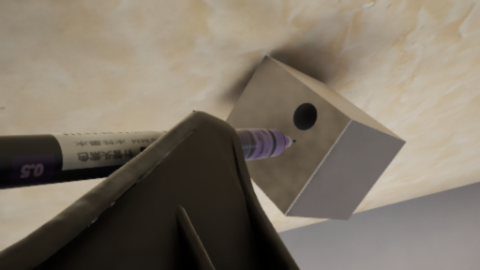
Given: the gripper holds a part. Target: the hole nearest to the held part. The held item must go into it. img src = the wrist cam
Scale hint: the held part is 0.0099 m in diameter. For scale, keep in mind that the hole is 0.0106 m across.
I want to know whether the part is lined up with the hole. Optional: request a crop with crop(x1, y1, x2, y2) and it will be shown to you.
crop(230, 60, 380, 210)
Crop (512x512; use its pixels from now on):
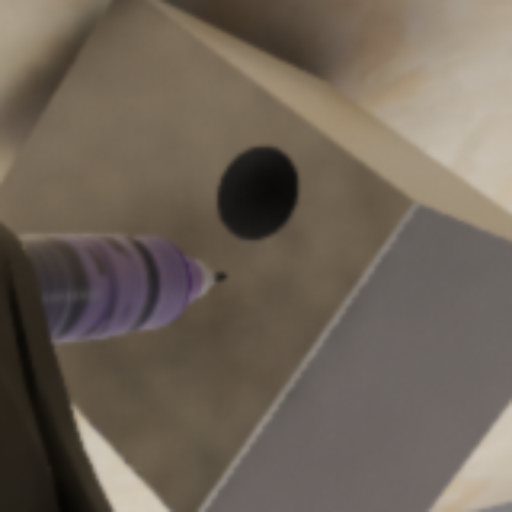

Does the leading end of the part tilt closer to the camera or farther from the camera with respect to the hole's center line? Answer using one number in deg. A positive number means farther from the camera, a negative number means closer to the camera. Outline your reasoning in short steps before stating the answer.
Leading end at (225,276)
30 mm back along its center line: (66,288)
If it were straight, that would be at (42,224)
The difference has a component of 37.8 px closer to the camera
At about 7.95 px/mm, that's 37.8 / 7.95 = 4.8 mm
Its rear end leans asin(4.8 / 30) = 9° that way, so its leading end points farther from the camera
Final answer: 9

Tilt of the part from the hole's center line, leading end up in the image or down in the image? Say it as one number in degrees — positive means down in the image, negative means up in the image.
-9

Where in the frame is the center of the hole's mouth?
(257,193)

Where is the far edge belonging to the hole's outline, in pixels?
(220,182)

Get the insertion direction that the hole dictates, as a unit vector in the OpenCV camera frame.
[0.66, 0.17, 0.73]

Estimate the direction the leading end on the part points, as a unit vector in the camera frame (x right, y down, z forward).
[0.59, -0.02, 0.81]

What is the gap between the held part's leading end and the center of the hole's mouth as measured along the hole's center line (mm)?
2.3

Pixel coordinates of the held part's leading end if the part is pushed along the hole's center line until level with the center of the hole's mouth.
(237,280)
